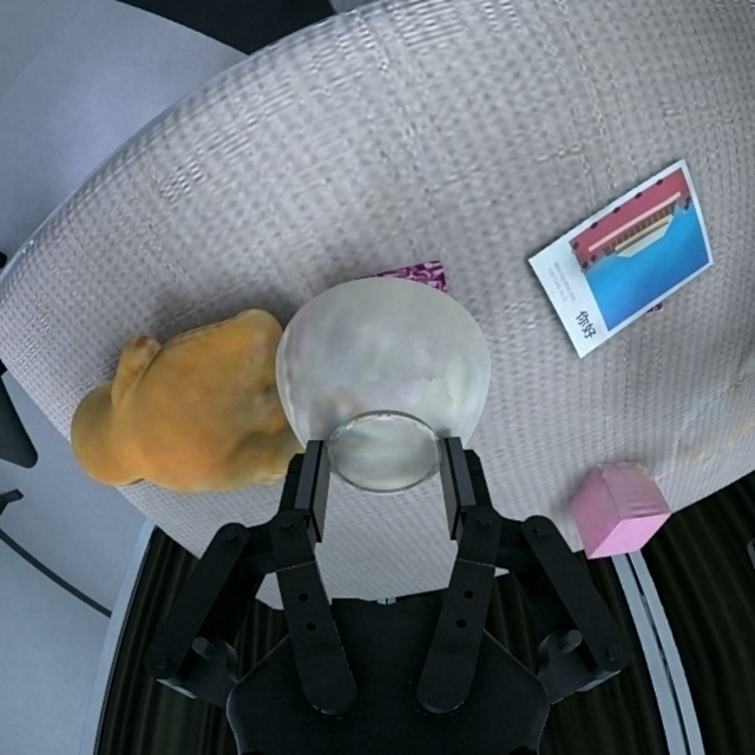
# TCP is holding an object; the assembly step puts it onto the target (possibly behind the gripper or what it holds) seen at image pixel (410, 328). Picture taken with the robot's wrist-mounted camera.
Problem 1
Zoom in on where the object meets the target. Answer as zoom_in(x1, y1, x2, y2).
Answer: zoom_in(230, 160, 560, 490)
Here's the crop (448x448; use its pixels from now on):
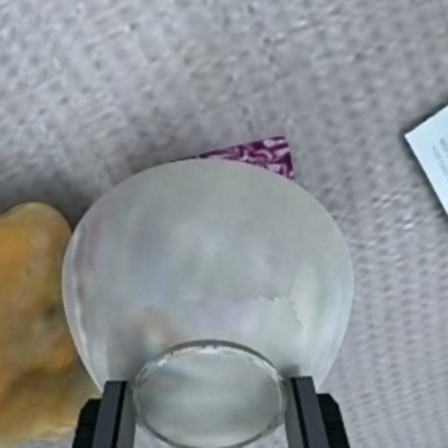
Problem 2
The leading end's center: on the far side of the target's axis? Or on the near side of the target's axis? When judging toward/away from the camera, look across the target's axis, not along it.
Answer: near side
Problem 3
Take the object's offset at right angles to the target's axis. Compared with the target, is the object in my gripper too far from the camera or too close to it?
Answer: It's too close to the camera.
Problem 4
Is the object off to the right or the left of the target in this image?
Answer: The left
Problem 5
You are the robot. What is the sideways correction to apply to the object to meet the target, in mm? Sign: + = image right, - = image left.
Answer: +18.6 mm
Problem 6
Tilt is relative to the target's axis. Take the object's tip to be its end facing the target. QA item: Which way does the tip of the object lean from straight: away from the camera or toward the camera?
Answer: The tip leans 1.5° away from the camera.
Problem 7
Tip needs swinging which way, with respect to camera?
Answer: Toward the camera.
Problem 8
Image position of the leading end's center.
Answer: (207, 296)
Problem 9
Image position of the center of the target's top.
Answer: (244, 229)
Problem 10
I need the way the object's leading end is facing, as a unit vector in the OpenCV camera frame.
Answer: [0.00, -0.56, 0.83]
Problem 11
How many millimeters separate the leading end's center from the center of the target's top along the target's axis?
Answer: 62.6 mm
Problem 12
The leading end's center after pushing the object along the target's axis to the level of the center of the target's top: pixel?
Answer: (206, 222)
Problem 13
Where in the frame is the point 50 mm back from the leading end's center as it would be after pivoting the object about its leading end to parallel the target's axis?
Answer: (208, 387)
